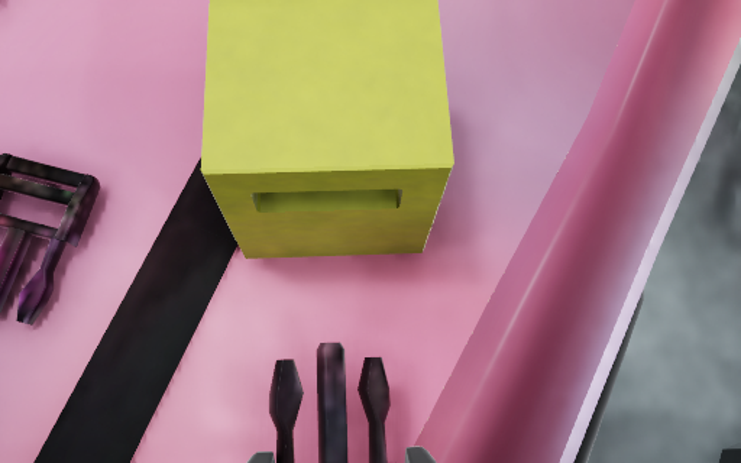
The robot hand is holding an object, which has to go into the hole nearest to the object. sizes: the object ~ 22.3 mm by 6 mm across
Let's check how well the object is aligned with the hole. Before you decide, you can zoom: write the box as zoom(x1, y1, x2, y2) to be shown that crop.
zoom(160, 40, 570, 450)
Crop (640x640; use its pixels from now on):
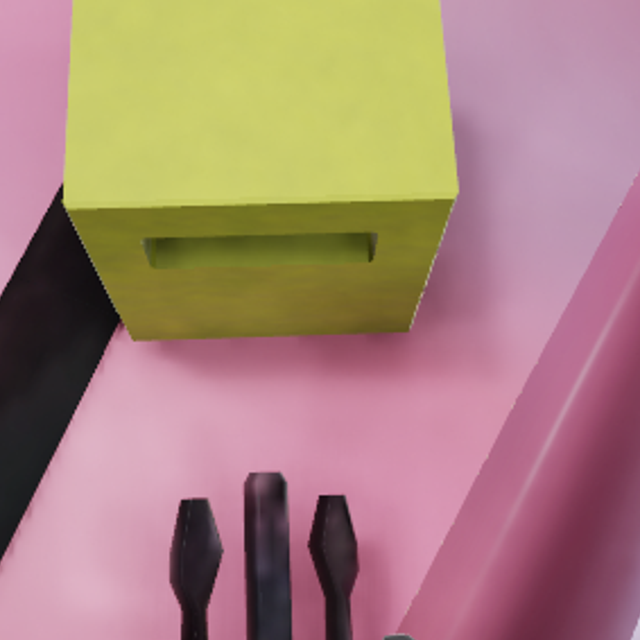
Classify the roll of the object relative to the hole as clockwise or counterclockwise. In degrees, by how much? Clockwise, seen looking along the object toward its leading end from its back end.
Clockwise, 27.1°
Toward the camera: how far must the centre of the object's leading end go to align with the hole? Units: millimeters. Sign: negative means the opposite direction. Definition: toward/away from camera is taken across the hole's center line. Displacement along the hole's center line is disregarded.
8
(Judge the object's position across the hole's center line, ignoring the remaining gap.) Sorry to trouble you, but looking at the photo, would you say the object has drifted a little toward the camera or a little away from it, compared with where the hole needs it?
away
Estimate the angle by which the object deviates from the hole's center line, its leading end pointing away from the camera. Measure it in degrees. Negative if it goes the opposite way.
-7.5
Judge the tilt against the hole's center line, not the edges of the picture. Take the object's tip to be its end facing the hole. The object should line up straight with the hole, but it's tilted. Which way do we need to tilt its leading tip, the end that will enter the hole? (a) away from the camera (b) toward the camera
a
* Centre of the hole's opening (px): (261, 251)
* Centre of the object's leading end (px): (265, 472)
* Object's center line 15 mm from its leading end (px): (268, 616)
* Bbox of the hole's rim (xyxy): [140, 231, 379, 269]
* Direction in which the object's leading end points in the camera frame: [-0.04, -0.98, 0.22]
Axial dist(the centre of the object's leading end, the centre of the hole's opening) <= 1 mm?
No
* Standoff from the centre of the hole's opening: 23 mm
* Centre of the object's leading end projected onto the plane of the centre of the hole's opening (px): (260, 276)
